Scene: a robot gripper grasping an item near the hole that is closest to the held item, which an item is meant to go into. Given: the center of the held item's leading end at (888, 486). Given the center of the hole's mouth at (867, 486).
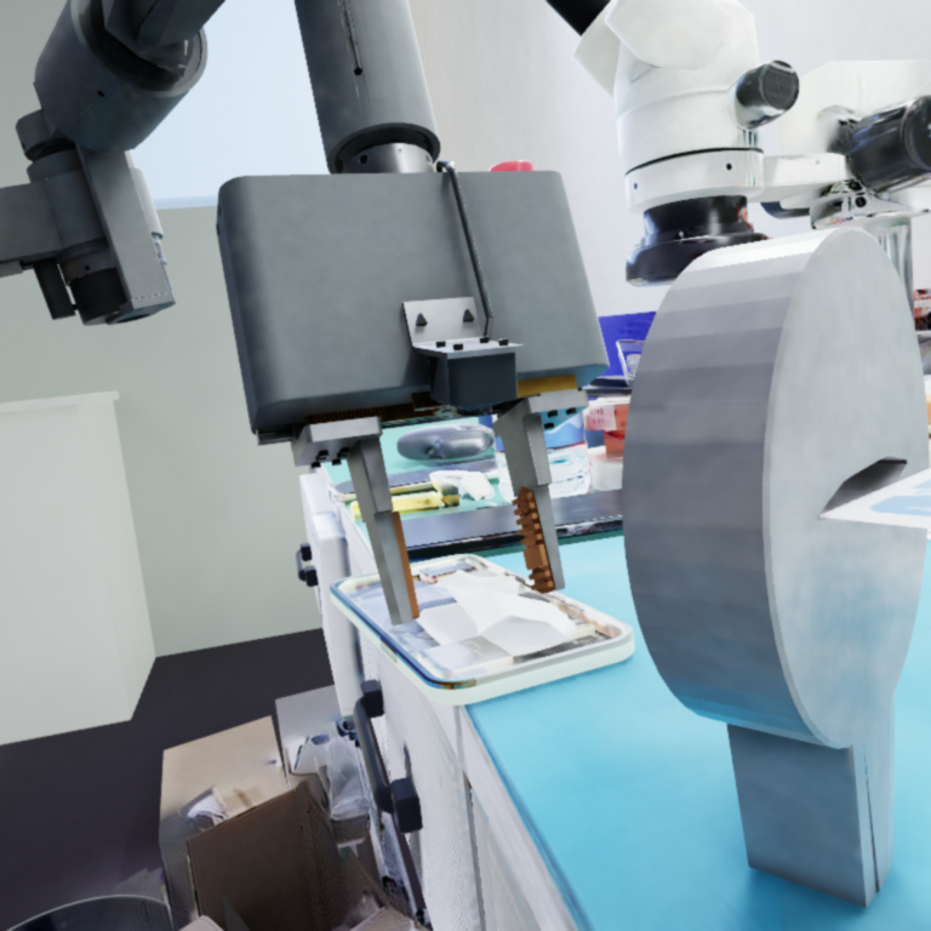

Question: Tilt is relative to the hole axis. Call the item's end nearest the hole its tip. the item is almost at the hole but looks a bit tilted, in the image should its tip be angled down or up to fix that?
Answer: its tip should be angled down.
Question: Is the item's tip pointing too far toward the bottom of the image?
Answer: No
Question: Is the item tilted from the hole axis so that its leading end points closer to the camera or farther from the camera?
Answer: Farther
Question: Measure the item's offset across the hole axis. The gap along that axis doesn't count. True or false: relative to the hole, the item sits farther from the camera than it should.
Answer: False
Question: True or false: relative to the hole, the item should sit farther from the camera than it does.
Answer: True
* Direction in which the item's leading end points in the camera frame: [-0.64, -0.06, 0.76]
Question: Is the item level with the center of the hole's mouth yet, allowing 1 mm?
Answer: No
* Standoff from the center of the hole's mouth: 6.0 mm
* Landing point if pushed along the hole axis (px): (848, 485)
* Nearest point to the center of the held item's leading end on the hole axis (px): (906, 487)
